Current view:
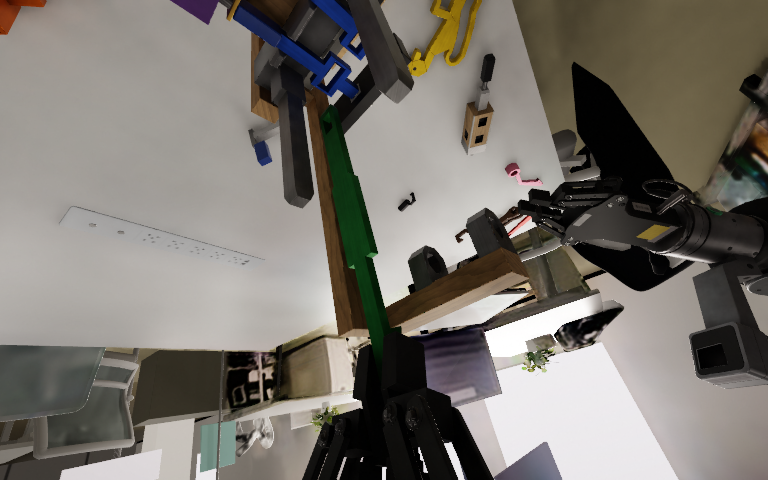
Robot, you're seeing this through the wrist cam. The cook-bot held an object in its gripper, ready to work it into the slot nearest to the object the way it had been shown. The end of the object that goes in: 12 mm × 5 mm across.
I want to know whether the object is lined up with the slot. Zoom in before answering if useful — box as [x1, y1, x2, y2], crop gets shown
[250, 30, 380, 160]
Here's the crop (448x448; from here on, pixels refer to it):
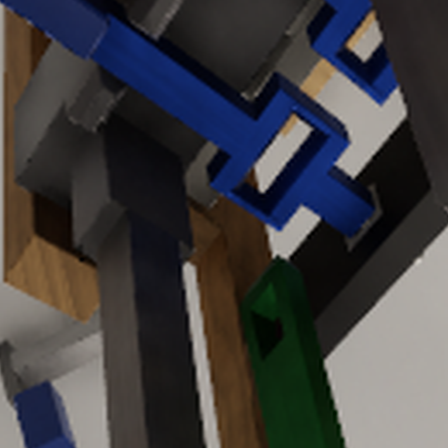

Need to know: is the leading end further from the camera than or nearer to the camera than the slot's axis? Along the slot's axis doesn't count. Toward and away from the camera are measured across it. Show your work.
Leading end at x=266, y=275, slot at x=280, y=164
Gap along the axis ≈ 22.5 mm
Pushed straight in, it lands at x=251, y=198
Its miss has a component of 28.4 px further from the camera
Scale that way ≈ 5.27 px/mm
Offset = 28.4 / 5.27 = 5.4 mm
Answer: further

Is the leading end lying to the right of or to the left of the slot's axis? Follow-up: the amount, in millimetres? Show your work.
Leading end at x=266, y=275, slot at x=280, y=164
Gap along the axis ≈ 22.5 mm
Pushed straight in, it lands at x=251, y=198
Its miss has a component of 34.7 px to the left
Scale that way ≈ 5.49 px/mm
Offset = 34.7 / 5.49 = 6.3 mm
Answer: left, 6.3 mm

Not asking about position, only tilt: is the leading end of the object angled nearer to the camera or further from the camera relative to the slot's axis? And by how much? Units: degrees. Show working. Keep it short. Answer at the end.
If it were straight, the object would be seen about 36° from end-on
It's seen about 39° from end-on
Its tail end leans 39 - 36 = 3° further from the camera, so its leading end points nearer to the camera
Answer: nearer, 3 degrees

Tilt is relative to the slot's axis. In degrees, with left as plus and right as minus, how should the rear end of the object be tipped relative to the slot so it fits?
+2°

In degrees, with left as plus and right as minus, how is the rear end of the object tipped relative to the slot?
-2°

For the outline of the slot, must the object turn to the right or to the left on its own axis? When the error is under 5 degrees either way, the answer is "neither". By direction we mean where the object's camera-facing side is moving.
neither
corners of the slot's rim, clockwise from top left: x=293, y=113, x=325, y=137, x=267, y=212, x=235, y=191
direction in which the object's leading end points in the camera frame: [-0.24, -0.86, 0.45]
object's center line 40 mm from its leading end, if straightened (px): x=297, y=438
